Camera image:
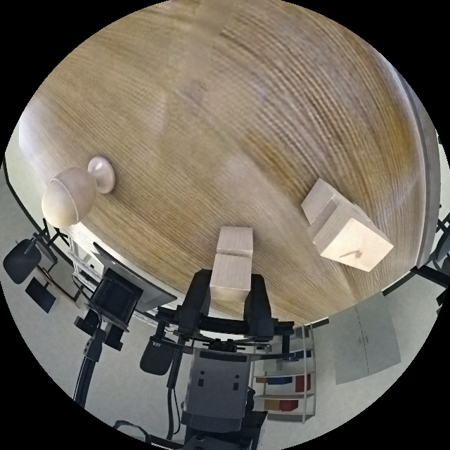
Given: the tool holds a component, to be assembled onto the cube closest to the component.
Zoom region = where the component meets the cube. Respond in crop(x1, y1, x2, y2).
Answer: crop(180, 230, 280, 330)
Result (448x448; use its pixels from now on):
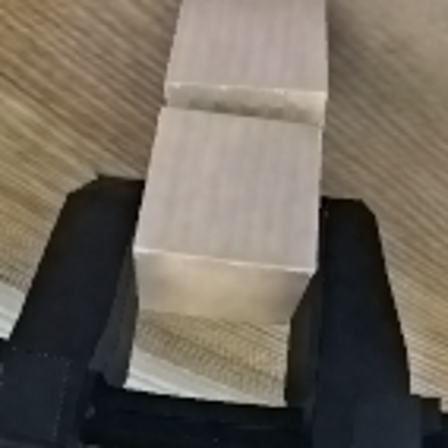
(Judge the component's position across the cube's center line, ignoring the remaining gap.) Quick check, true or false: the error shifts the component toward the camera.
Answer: False
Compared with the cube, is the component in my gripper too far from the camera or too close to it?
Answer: It's too far from the camera.
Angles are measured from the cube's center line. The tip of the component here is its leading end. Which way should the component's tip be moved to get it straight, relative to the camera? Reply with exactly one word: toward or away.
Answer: away
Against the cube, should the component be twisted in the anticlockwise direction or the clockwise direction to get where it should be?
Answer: anticlockwise
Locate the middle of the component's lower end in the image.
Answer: (234, 154)
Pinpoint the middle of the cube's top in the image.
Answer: (244, 141)
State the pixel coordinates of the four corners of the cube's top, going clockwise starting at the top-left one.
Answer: (163, 82), (329, 92), (314, 190), (172, 180)
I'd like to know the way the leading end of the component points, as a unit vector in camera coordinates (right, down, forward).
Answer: [0.12, -0.70, 0.71]
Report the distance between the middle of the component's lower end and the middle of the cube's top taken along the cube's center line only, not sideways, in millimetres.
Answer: 1.8 mm
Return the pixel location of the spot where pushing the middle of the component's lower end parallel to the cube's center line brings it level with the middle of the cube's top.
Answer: (235, 147)
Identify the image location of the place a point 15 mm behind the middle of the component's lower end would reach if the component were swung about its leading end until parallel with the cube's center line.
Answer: (226, 218)
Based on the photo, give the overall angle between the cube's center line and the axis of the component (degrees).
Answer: 7°
